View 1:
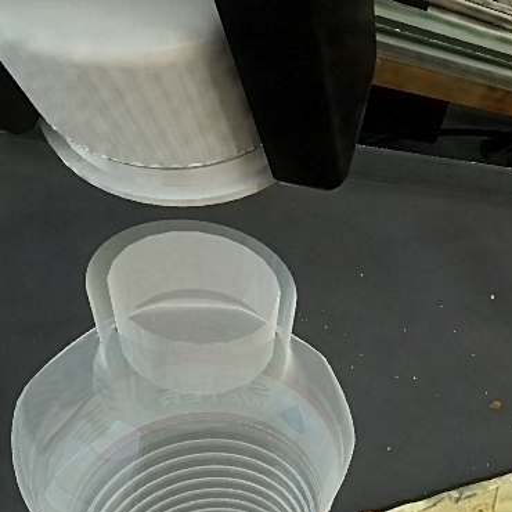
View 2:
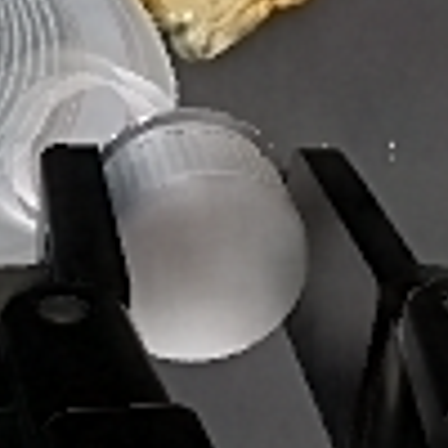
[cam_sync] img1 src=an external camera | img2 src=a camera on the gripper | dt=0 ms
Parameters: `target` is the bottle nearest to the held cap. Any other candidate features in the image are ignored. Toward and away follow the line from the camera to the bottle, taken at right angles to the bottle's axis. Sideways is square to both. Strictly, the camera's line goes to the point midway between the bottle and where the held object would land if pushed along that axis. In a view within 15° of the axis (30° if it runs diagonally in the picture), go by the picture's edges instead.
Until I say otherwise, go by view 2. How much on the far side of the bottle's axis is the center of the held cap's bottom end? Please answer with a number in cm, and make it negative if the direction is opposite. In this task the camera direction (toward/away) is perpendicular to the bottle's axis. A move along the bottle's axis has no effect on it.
0.0

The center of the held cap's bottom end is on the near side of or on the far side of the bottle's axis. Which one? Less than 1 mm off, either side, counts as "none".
none

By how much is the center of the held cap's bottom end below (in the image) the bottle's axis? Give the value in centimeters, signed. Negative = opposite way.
0.0

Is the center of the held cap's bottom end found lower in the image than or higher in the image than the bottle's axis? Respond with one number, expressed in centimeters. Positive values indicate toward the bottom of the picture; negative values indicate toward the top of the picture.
0.0

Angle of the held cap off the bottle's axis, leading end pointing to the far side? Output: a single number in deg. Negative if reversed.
+6

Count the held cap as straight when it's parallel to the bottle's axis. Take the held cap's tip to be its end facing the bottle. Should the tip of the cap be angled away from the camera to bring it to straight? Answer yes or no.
no

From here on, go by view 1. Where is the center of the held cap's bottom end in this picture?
(191, 109)

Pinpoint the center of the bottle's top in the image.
(199, 284)

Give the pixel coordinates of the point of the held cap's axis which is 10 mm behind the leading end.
(151, 20)

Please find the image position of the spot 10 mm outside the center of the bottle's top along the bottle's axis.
(198, 235)

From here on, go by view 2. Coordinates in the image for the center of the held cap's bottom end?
(181, 207)

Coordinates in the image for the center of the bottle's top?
(102, 161)

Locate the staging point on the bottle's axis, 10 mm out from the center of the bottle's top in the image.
(127, 175)

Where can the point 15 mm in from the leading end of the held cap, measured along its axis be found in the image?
(201, 266)

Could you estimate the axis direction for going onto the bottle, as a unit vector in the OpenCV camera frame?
[-0.25, -0.16, 0.96]

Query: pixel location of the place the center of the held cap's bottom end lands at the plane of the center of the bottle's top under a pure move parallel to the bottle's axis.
(100, 162)

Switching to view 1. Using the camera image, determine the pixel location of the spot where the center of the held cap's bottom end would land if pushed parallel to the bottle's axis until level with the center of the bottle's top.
(198, 285)

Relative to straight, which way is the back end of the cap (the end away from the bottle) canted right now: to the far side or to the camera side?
Camera side

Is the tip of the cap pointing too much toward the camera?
No
